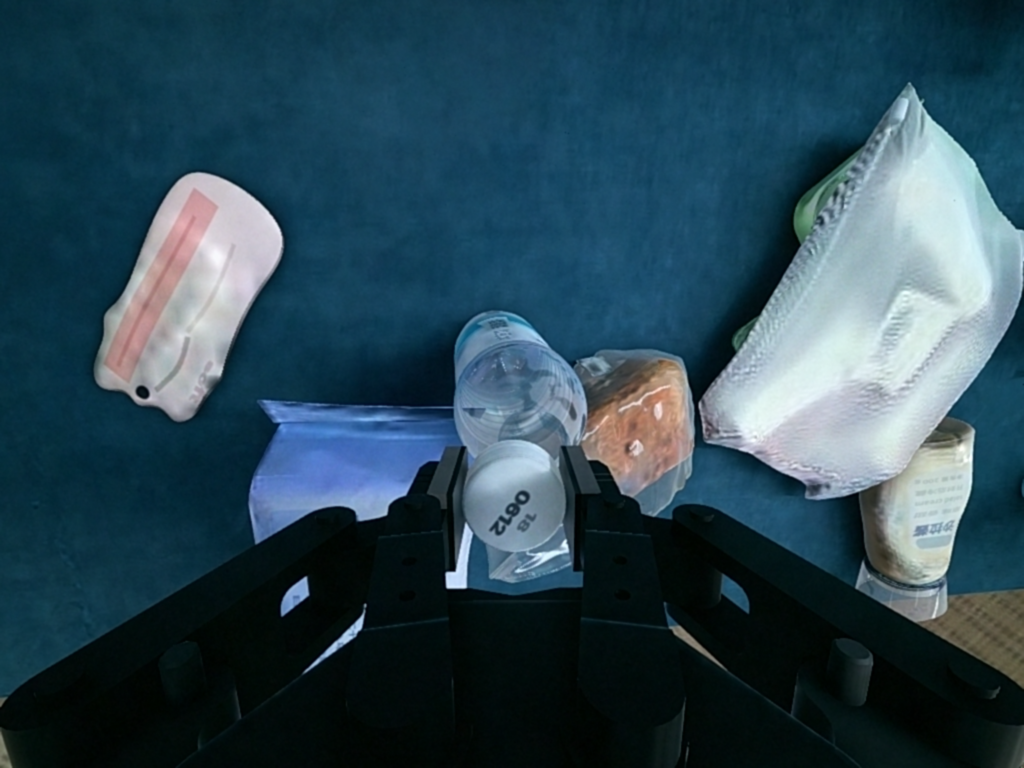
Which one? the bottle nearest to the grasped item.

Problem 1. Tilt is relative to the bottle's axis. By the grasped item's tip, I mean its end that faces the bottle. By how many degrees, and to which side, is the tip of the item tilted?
5° to the right
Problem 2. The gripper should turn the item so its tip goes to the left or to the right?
So the tip goes to the left.
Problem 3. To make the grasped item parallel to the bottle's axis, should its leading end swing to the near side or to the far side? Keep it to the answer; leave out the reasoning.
near side
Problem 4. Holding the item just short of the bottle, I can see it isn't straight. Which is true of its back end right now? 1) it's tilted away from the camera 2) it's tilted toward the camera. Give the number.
2
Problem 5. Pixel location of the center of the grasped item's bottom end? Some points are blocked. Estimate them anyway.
(513, 483)
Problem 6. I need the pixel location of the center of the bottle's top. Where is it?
(539, 458)
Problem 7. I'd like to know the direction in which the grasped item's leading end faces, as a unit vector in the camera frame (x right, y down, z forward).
[0.00, -0.22, 0.98]
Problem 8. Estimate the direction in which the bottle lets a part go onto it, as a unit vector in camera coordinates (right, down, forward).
[-0.13, -0.30, 0.95]
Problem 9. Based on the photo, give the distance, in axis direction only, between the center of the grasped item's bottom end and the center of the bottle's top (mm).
12
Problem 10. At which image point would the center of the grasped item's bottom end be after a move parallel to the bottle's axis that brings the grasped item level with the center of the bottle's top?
(509, 466)
